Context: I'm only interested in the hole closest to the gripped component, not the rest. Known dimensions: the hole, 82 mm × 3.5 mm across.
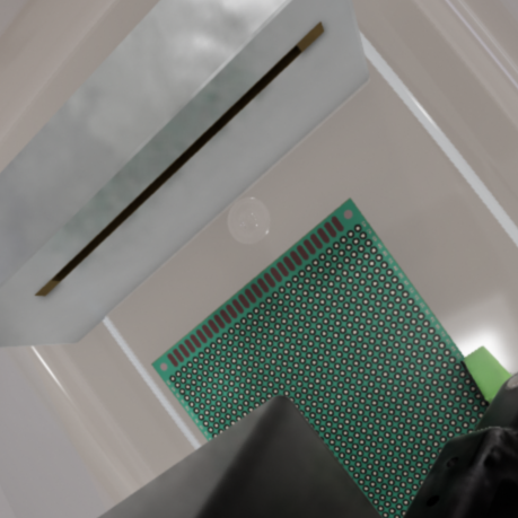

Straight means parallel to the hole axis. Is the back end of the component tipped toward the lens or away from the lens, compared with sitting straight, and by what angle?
Away from the lens, 2°
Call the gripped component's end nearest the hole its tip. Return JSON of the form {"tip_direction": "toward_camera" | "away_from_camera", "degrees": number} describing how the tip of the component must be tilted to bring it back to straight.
{"tip_direction": "away_from_camera", "degrees": 2}
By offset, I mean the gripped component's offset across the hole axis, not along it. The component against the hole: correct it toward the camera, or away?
toward the camera
